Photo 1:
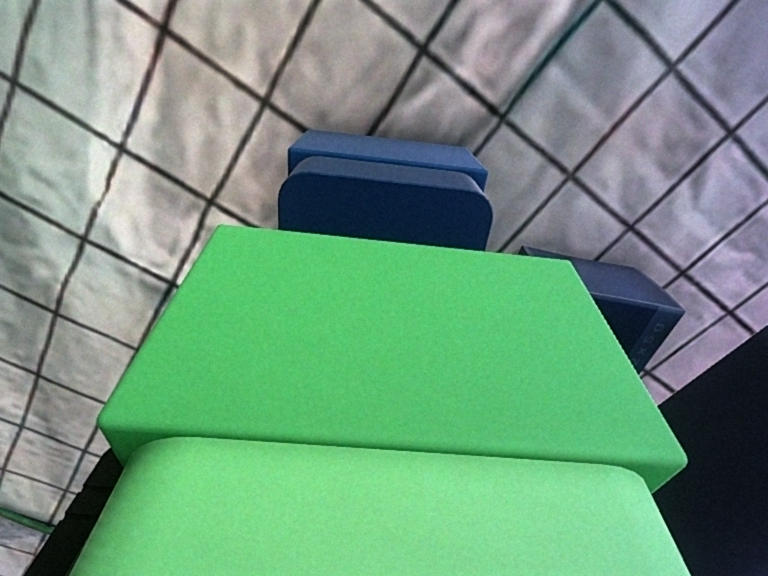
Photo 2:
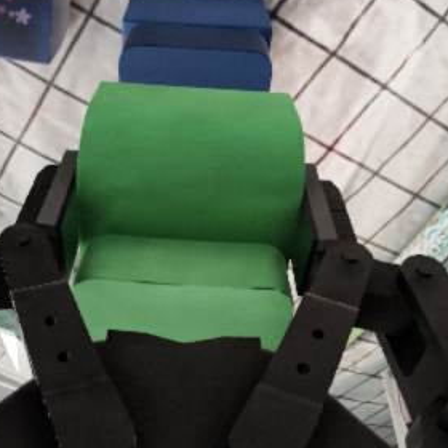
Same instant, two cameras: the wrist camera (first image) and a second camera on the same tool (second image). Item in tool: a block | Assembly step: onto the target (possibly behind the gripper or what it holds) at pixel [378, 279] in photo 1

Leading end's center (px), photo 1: [379, 358]
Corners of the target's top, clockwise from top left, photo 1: [275, 166], [502, 192], [456, 364], [279, 349]
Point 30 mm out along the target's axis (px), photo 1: [377, 339]
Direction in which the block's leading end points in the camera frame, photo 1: [0.01, -0.64, 0.77]
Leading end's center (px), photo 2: [189, 170]
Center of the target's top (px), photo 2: [192, 114]
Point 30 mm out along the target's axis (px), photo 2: [191, 160]
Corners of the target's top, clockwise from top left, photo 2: [117, 42], [276, 51], [257, 174], [119, 166]
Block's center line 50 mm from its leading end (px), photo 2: [185, 263]
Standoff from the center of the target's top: 36 mm
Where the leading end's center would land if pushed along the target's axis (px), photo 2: [191, 113]
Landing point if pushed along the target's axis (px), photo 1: [380, 280]
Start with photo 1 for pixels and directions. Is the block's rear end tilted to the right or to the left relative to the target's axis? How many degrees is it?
0 degrees
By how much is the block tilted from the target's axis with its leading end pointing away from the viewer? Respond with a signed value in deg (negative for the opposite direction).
-10
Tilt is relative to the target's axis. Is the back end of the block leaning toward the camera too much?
No
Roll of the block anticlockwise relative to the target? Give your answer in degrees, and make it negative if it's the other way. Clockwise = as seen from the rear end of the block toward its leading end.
0
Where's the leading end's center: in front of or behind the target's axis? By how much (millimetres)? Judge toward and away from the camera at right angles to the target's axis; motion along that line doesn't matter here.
0 mm
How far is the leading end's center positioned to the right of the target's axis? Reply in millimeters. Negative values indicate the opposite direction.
0
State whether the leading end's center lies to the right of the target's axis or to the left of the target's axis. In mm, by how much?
0 mm
